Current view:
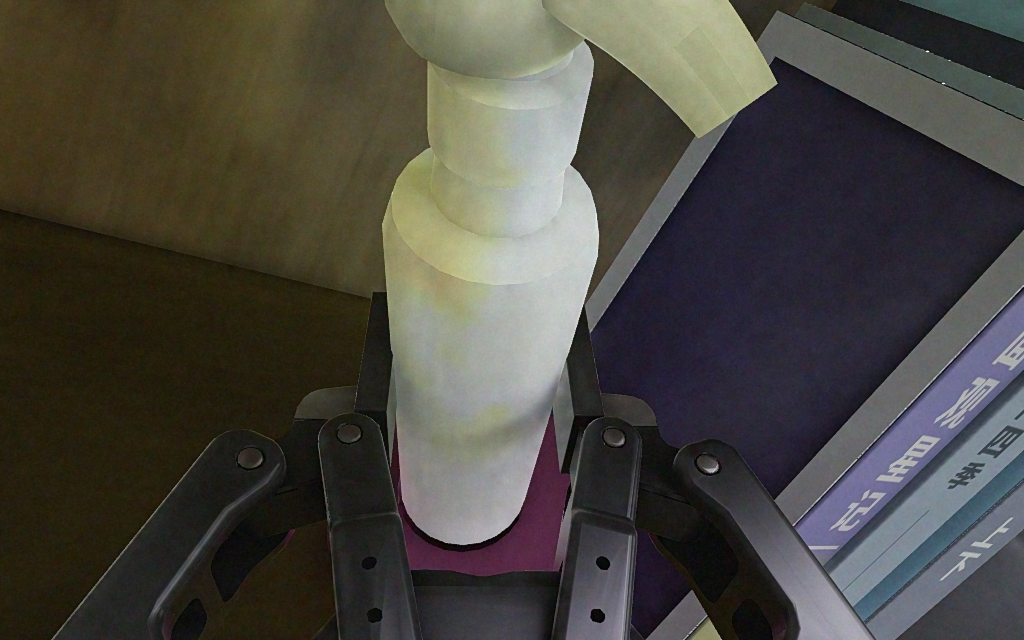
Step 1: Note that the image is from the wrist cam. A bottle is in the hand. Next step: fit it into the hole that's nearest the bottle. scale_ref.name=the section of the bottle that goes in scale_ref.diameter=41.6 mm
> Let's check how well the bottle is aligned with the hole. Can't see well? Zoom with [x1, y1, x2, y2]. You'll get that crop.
[270, 120, 790, 640]
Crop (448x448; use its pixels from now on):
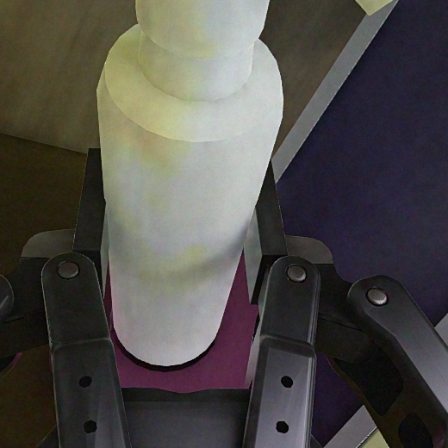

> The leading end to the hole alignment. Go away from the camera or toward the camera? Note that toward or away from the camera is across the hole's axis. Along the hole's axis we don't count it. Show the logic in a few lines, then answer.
Leading end at (167, 313), hole at (166, 316)
Gap along the axis ≈ 1.7 mm
Pushed straight in, it lands at (167, 314)
Its miss has a component of 2.0 px away from the camera
Scale that way ≈ 2.47 px/mm
Offset = 2.0 / 2.47 = 0.8 mm
Final answer: Toward

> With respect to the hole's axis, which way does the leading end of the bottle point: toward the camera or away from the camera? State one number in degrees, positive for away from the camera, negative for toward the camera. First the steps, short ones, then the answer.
Leading end at (167, 313)
50 mm back along its center line: (175, 252)
If it were straight, that would be at (177, 254)
The difference has a component of 1.7 px away from the camera
At about 2.82 px/mm, that's 1.7 / 2.82 = 0.6 mm
Its back end leans asin(0.6 / 50) = 1° that way, so its leading end points toward the camera
Final answer: -1
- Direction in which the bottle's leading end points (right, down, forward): [-0.10, 0.58, 0.81]
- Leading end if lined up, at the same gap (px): (166, 315)
